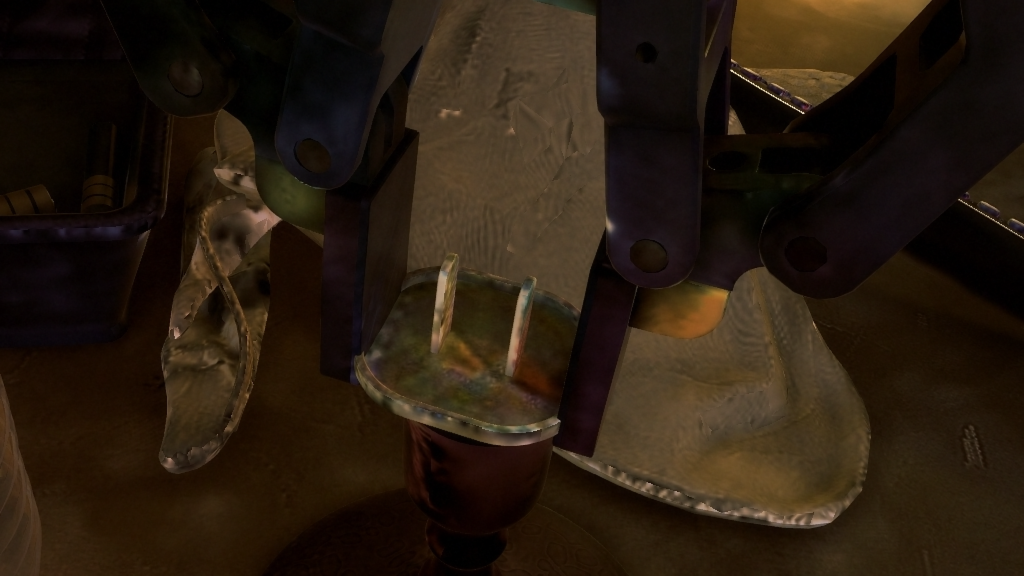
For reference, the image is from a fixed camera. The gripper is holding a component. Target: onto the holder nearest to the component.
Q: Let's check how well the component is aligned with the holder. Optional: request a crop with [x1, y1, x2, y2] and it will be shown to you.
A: [310, 220, 640, 550]
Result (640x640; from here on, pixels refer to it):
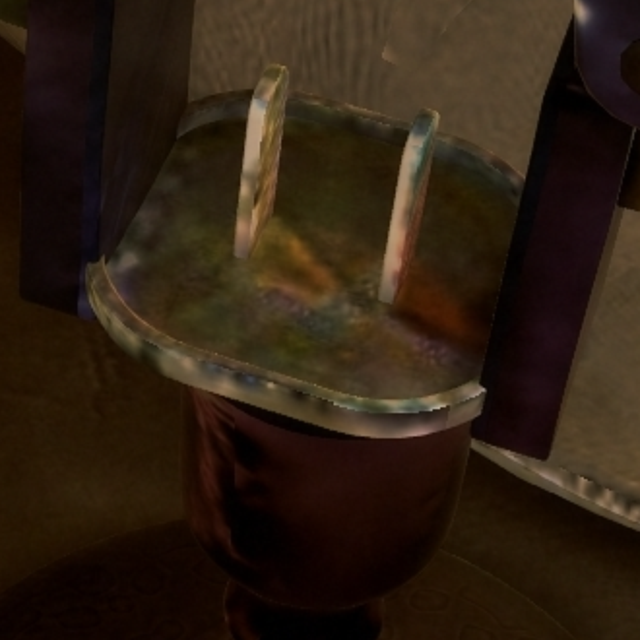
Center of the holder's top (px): [340, 309]
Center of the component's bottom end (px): [322, 267]
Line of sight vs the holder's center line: 44.4°
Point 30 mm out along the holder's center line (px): [374, 40]
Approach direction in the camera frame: [-0.10, 0.75, 0.65]

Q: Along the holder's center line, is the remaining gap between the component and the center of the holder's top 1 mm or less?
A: No
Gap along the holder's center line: 7 mm
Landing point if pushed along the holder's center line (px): [316, 321]

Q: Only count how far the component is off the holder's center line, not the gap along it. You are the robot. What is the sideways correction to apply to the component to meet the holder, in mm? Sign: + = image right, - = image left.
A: +2 mm

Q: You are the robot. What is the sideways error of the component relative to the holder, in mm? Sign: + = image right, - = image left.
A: -2 mm

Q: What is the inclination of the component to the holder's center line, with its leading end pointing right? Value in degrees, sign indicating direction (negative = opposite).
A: -1.1

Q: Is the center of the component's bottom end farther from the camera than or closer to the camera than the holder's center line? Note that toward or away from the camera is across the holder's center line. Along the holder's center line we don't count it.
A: Closer

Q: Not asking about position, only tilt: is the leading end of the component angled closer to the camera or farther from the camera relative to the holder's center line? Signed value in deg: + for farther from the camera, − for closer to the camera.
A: 0.6
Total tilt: 1.2°
